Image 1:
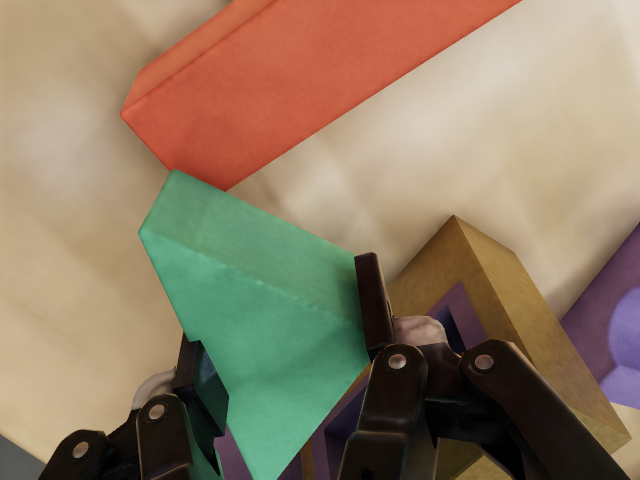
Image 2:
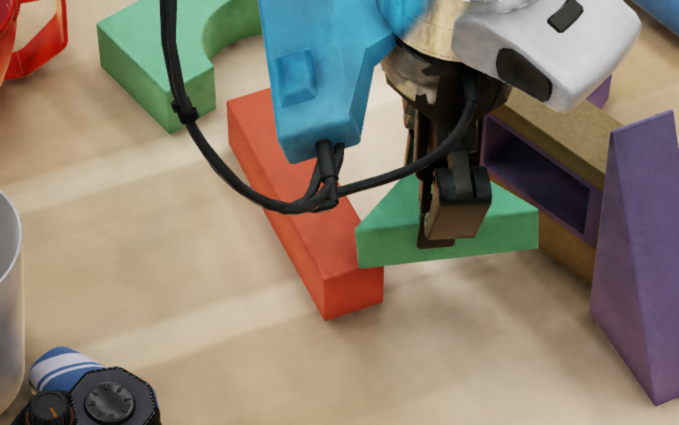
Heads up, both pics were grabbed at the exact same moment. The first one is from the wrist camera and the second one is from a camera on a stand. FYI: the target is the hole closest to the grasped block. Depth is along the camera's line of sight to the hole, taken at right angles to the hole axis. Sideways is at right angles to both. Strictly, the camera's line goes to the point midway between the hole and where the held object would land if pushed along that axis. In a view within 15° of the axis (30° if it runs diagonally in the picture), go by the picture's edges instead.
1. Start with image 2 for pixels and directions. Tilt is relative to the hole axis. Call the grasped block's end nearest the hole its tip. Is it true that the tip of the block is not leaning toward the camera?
No
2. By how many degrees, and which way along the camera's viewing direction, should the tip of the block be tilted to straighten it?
3.7° away from the camera
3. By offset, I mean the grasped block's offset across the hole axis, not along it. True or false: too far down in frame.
False
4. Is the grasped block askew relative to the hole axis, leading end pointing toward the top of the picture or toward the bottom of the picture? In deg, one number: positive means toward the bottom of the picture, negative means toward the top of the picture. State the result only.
-9.0
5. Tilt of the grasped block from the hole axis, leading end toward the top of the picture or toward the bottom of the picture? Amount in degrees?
Up, 9.0°
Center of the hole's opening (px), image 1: [391, 411]
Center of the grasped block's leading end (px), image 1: [321, 381]
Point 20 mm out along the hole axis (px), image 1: [347, 392]
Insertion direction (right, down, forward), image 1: [0.81, 0.44, 0.39]
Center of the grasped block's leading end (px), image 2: [485, 195]
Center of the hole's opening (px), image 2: [535, 175]
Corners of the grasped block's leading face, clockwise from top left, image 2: [430, 144], [539, 208], [539, 246], [433, 184]
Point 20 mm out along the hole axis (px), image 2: [511, 194]
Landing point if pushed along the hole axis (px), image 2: [528, 161]
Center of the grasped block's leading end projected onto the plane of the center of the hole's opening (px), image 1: [406, 417]
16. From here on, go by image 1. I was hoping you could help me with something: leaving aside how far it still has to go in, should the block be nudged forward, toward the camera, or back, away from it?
back
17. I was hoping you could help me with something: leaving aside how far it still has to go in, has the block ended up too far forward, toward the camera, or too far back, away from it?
forward
